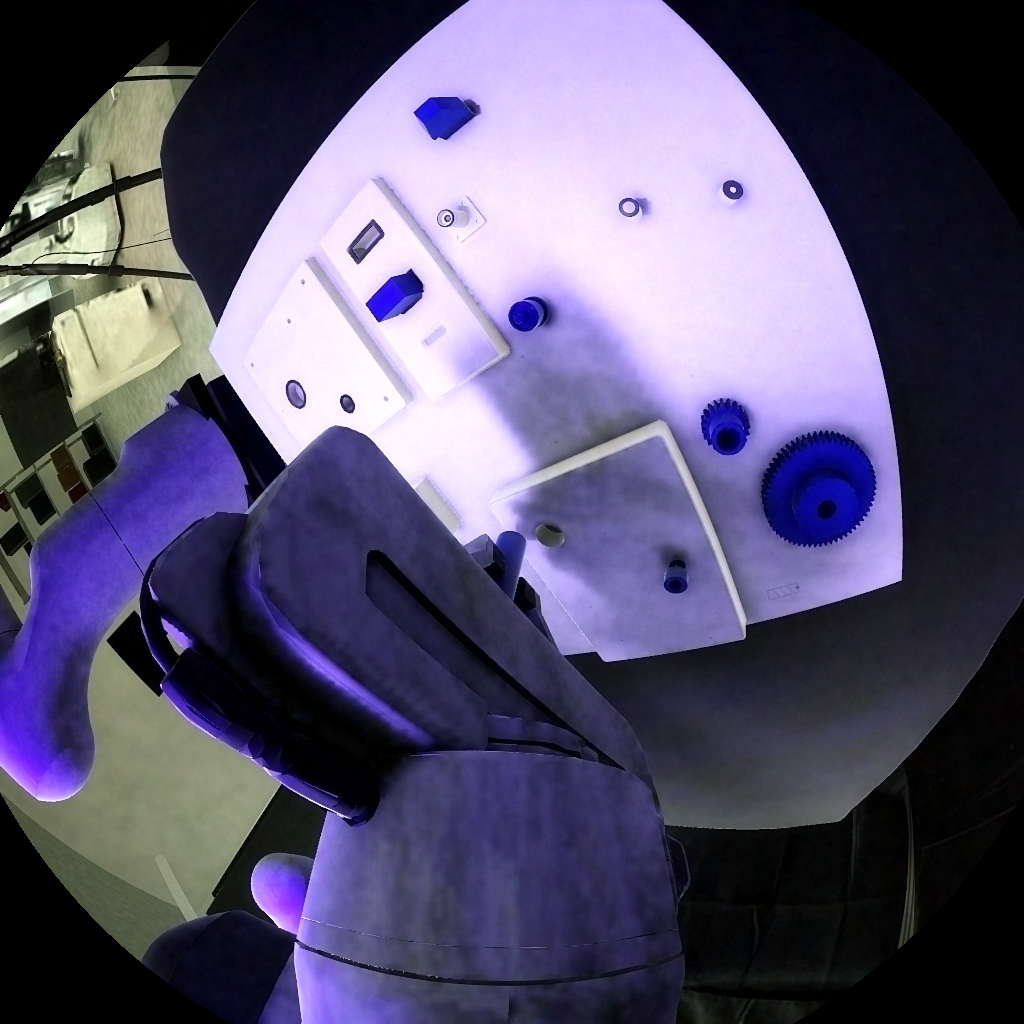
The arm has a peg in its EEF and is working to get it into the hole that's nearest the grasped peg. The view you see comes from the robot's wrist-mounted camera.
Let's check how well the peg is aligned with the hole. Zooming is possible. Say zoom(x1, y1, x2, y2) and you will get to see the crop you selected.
zoom(460, 480, 590, 610)
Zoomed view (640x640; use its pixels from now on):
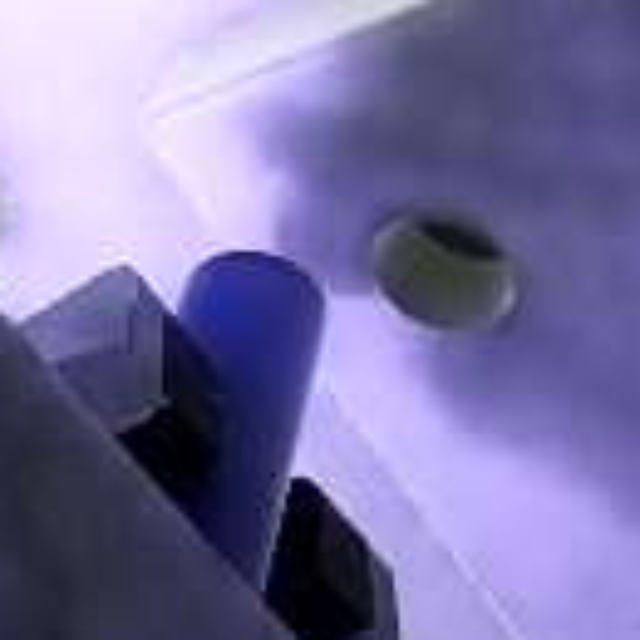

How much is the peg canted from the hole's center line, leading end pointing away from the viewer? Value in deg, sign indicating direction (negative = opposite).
6

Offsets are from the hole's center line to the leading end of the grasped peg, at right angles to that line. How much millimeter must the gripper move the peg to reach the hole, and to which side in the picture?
16.9 mm to the right

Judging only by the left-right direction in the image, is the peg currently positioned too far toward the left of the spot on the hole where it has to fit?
Yes

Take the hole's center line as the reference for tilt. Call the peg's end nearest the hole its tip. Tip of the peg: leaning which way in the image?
Left

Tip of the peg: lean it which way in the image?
Right

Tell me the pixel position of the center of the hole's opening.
(441, 274)

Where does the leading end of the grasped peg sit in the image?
(255, 306)

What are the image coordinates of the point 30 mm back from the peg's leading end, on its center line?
(198, 497)

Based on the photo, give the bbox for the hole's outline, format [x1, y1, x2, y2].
[372, 215, 512, 330]

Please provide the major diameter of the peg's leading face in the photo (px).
149 px

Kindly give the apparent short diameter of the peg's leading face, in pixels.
114 px

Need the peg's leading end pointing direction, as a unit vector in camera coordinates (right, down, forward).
[0.18, -0.56, 0.81]

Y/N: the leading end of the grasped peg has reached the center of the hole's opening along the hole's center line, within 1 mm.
no

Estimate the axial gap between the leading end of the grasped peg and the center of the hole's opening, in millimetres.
16.7 mm

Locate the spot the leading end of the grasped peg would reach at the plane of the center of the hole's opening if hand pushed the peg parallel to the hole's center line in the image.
(306, 215)

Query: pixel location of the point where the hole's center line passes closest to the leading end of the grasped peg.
(397, 370)
